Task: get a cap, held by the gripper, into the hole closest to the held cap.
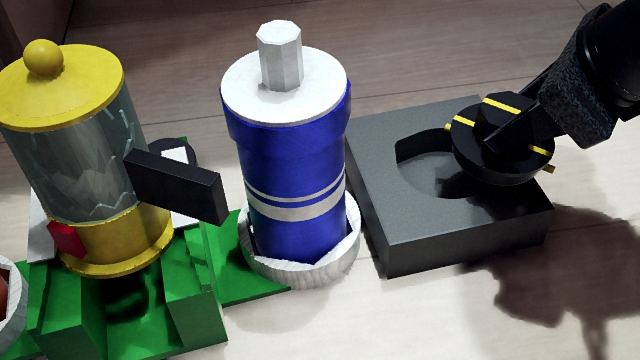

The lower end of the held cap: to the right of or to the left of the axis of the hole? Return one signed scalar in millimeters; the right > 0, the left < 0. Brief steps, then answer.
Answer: Lower end at (496, 154), hole at (447, 161)
Gap along the axis ≈ 12.0 mm
Pushed straight in, it lands at (493, 165)
Its miss has a component of 46.6 px to the right
Scale that way ≈ 1.29 px/mm
Offset = 46.6 / 1.29 = 36.1 mm
So: 36.1

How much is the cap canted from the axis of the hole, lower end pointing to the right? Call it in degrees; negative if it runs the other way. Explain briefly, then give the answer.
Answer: Lower end at (496, 154)
30 mm back along its center line: (505, 125)
If it were straight, that would be at (502, 125)
The difference has a component of 2.9 px to the right
At about 1.4 px/mm, that's 2.9 / 1.4 = 2.1 mm
Its rear end leans asin(2.1 / 30) = 4° that way, so its lower end points to the left
So: -4

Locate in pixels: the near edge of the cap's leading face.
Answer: (491, 185)

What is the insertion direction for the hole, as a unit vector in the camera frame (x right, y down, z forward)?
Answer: [0.05, 0.69, 0.72]

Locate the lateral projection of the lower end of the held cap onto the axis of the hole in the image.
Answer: (448, 150)

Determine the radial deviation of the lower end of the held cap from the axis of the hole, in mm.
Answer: 36.4
